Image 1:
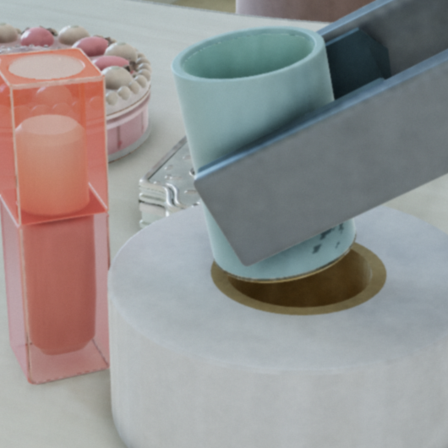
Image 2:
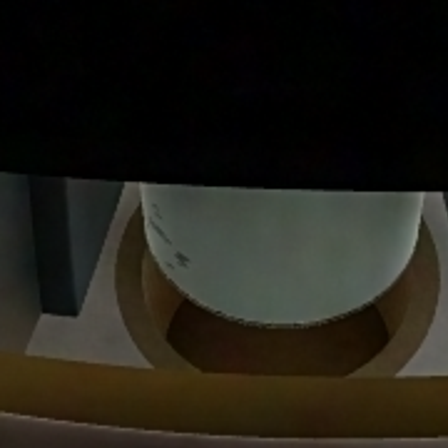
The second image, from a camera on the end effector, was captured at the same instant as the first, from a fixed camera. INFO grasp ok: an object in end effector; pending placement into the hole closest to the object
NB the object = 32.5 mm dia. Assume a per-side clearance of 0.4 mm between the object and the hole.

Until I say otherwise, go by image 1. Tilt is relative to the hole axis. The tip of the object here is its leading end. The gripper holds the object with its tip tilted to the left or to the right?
The tip is tilted to the right.
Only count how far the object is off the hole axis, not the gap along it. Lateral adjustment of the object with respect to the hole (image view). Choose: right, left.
Right
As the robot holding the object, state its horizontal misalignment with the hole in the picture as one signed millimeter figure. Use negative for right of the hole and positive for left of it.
+3 mm
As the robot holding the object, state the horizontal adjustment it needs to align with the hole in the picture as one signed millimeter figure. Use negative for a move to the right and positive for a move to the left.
-3 mm
